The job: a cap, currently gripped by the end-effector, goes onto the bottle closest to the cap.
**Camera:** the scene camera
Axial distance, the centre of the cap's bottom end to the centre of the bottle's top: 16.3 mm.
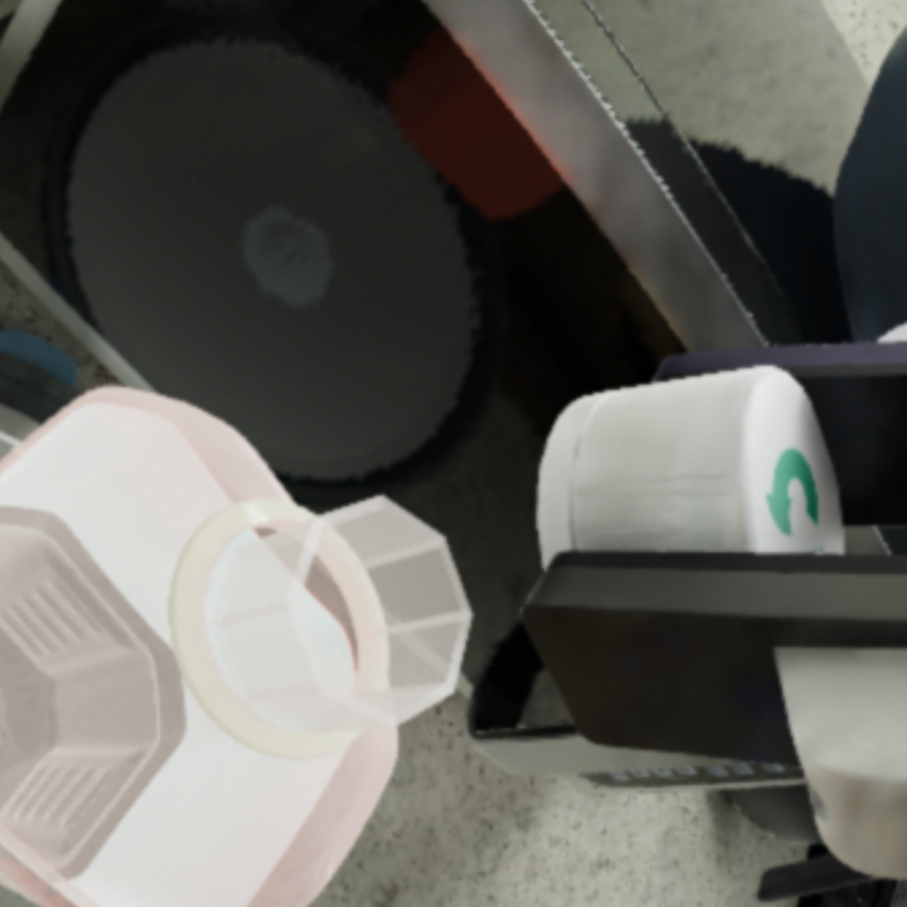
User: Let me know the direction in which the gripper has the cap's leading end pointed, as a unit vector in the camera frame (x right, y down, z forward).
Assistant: [-0.81, 0.09, 0.57]

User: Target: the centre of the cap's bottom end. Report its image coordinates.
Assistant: (613, 536)

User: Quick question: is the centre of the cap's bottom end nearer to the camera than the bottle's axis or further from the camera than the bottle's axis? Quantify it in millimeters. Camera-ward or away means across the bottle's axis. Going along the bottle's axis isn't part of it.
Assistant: further, 21 mm

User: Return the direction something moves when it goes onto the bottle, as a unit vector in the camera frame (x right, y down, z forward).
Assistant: [-0.76, 0.18, 0.62]

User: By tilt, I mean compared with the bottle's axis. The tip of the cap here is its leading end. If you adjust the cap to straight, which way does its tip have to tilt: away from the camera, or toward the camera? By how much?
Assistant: Away from the camera, 3.0 degrees

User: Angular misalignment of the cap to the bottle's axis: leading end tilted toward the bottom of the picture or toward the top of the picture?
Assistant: up

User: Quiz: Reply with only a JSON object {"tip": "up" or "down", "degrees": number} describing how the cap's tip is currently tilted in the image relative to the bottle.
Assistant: {"tip": "up", "degrees": 5.8}

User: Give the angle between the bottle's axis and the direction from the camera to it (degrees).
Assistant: 39.0 deg

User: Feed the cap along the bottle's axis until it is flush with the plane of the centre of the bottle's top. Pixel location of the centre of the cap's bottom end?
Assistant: (510, 562)
